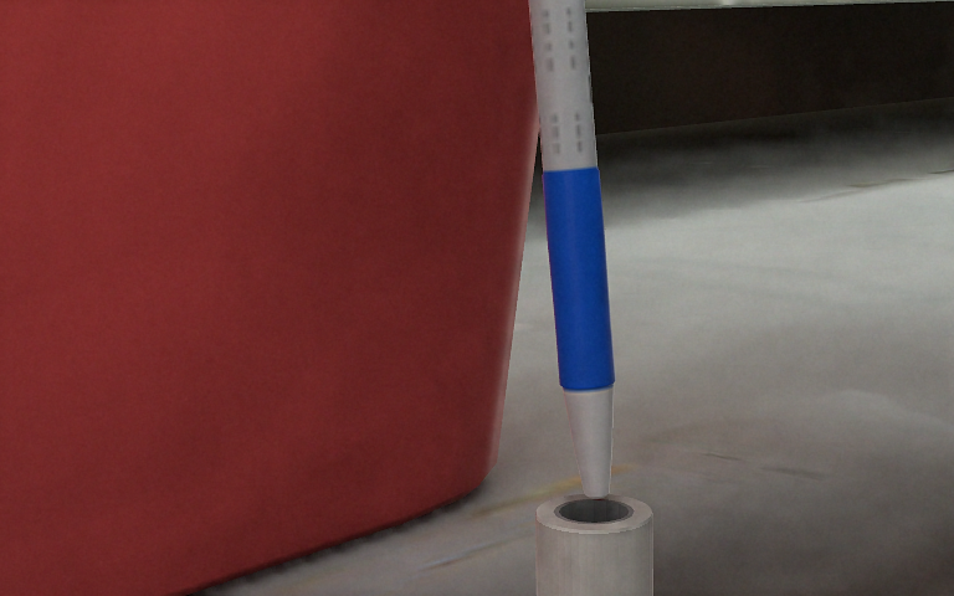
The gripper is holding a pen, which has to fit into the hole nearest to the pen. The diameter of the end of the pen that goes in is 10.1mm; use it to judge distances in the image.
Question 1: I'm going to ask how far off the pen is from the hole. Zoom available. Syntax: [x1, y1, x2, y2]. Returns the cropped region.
[450, 280, 720, 550]
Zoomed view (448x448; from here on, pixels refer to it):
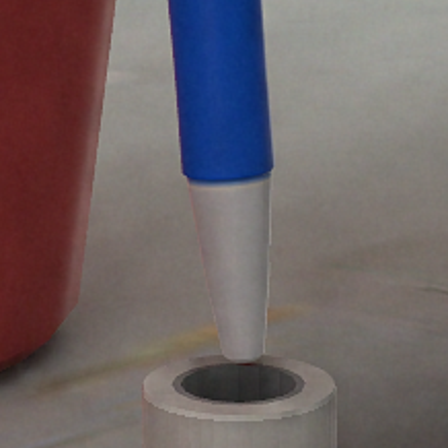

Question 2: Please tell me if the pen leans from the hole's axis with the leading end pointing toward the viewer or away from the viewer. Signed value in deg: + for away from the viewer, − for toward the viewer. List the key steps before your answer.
Leading end at (244, 360)
30 mm back along its center line: (223, 91)
If it were straight, that would be at (241, 94)
The difference has a component of 4.3 px away from the viewer
At about 1.95 px/mm, that's 4.3 / 1.95 = 2.2 mm
Its top leans asin(2.2 / 30) = 4° that way, so its leading end points toward the viewer
Answer: -4

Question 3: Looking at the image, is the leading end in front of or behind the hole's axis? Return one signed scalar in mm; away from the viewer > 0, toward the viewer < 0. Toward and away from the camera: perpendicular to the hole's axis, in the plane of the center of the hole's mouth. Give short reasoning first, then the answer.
Leading end at (244, 360), hole at (238, 383)
Gap along the axis ≈ 3.3 mm
Pushed straight in, it lands at (244, 389)
Its miss has a component of 5.4 px toward the viewer
Scale that way ≈ 2.87 px/mm
Offset = 5.4 / 2.87 = 1.9 mm
Answer: -1.9

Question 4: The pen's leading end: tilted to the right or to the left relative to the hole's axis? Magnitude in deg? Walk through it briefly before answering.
Leading end at (244, 360)
30 mm back along its center line: (223, 91)
If it were straight, that would be at (241, 94)
The difference has a component of 18.5 px to the left
At about 9.19 px/mm, that's 18.5 / 9.19 = 2.0 mm
Its top leans asin(2.0 / 30) = 4° that way, so its leading end points to the right
Answer: Right, 4°

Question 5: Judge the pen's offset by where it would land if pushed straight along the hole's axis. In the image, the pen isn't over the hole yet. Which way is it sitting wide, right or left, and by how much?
Right, 0.7 mm

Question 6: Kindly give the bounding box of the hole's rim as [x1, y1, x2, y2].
[181, 365, 295, 402]

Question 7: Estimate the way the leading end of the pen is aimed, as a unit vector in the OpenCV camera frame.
[0.09, 0.99, 0.11]

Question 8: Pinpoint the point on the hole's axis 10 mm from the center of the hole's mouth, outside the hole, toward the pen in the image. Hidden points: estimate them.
(237, 296)
